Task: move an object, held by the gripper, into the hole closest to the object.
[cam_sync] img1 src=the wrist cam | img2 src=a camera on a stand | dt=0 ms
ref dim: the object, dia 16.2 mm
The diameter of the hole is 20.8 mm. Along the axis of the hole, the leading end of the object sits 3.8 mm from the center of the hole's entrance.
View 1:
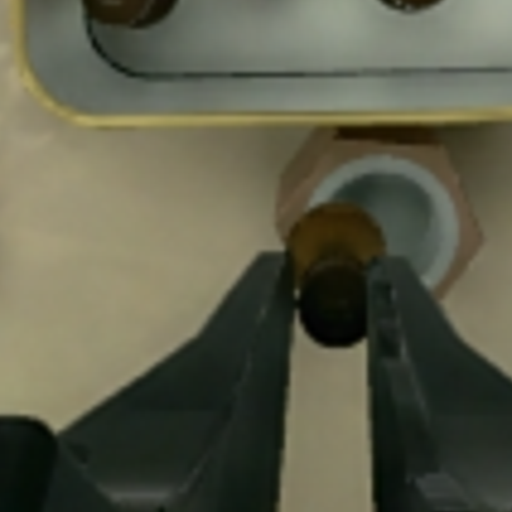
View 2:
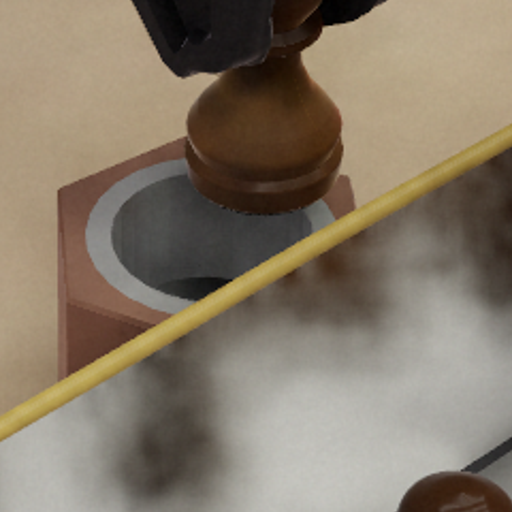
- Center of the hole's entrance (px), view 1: (380, 233)
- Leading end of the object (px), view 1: (335, 245)
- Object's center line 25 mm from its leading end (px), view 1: (338, 310)
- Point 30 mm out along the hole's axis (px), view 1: (393, 297)
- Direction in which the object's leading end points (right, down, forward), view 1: [-0.04, -0.14, 0.99]
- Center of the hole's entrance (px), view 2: (212, 235)
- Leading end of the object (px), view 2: (263, 174)
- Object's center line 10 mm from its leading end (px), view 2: (264, 93)
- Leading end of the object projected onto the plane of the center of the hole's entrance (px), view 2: (261, 202)
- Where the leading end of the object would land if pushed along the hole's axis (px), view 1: (335, 238)
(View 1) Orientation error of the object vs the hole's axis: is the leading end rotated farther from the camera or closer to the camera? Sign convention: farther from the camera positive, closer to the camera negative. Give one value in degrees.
-3.0
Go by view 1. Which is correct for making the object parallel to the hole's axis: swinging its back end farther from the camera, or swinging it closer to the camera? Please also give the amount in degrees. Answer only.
Closer, 3.0°
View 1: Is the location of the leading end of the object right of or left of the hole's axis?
Left
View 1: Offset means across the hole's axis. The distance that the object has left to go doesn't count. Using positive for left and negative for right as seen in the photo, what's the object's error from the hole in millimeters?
+7.5 mm
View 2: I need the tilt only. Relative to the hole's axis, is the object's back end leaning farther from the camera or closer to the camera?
Farther
